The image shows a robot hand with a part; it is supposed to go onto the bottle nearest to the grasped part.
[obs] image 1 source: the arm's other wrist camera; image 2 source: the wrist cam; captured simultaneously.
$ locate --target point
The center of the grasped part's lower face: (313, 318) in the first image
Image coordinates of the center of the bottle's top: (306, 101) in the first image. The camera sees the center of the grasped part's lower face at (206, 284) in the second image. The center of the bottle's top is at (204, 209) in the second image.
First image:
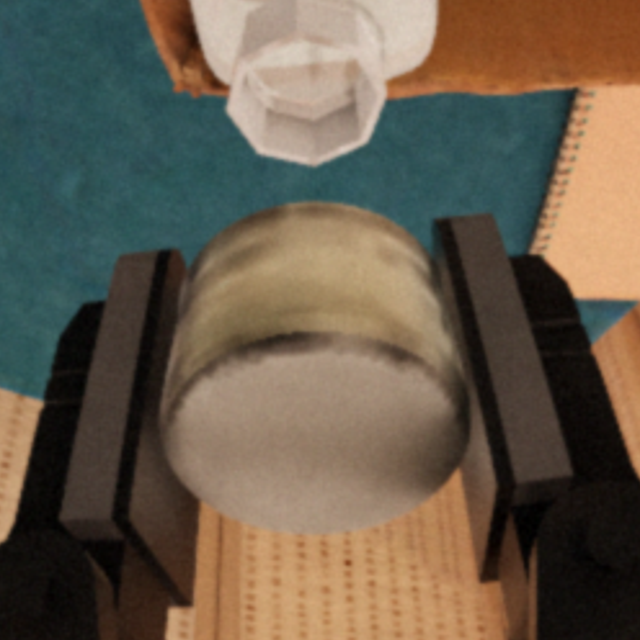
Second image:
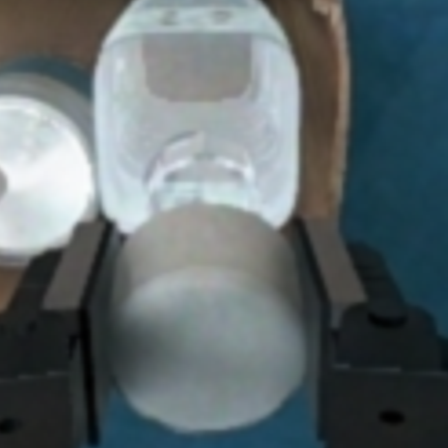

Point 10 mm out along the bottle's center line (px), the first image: (307, 135)
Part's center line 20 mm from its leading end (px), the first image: (316, 443)
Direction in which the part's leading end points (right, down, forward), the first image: [-0.03, -0.61, 0.79]
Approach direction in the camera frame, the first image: [-0.03, -0.74, 0.68]
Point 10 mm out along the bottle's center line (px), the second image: (205, 225)
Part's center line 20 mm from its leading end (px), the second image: (206, 357)
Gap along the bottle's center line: 45.5 mm
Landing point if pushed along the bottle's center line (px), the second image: (204, 199)
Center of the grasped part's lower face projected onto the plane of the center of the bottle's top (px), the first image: (307, 113)
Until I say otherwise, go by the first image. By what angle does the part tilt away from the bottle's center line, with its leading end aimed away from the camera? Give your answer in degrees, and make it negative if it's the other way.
10
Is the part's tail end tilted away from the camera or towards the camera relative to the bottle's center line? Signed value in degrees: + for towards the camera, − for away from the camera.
10
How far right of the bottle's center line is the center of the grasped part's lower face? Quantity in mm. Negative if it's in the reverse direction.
0.2
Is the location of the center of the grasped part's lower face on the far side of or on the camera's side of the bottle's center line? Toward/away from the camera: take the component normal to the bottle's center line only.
Far side
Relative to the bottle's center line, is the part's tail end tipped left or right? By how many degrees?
0°
